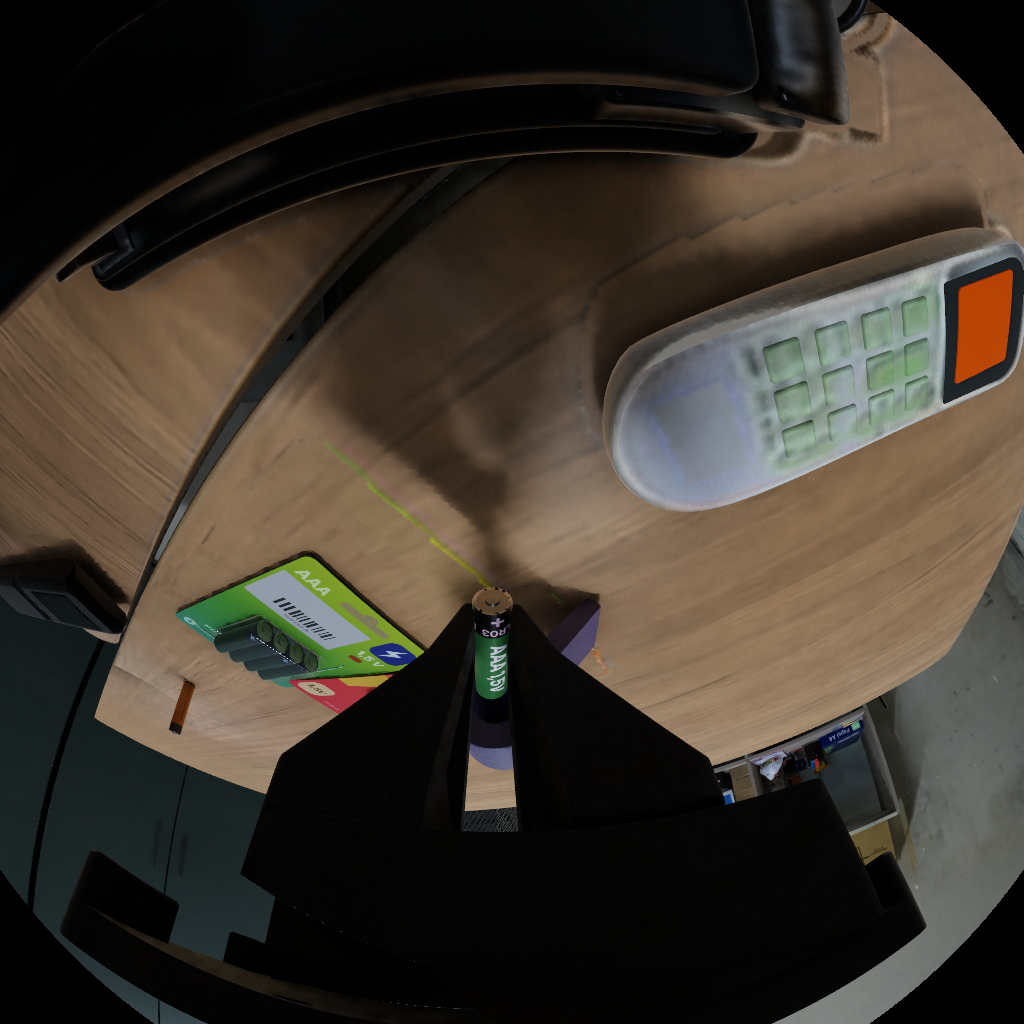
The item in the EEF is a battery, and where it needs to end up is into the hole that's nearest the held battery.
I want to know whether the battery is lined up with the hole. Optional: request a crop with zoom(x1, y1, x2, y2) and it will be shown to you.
zoom(440, 620, 580, 760)
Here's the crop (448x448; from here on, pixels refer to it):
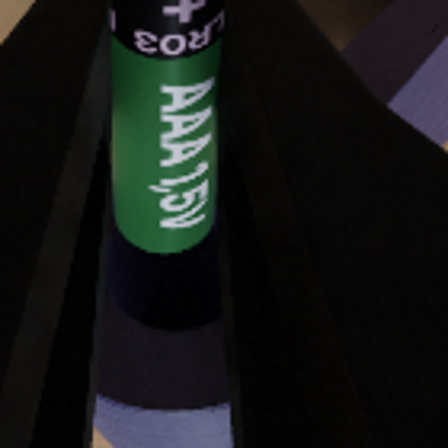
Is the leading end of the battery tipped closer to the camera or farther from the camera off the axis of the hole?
Closer
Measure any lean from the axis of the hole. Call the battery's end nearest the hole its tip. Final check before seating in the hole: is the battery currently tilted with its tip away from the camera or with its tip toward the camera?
It is tilted with its tip 5° toward the camera.
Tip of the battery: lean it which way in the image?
Right
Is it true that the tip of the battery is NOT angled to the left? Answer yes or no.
no
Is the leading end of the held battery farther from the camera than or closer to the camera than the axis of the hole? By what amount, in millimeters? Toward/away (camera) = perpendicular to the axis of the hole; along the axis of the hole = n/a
Farther, 3 mm
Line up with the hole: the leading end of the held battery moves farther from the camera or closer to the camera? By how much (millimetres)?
Closer, 3 mm
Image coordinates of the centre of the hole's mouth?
[176, 261]
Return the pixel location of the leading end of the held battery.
[164, 213]
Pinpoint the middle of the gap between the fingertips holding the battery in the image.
[166, 4]
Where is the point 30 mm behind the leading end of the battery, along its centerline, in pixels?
[166, 40]
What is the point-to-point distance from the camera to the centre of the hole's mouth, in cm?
15.1 cm
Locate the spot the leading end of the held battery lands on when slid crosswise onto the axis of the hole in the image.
[168, 235]
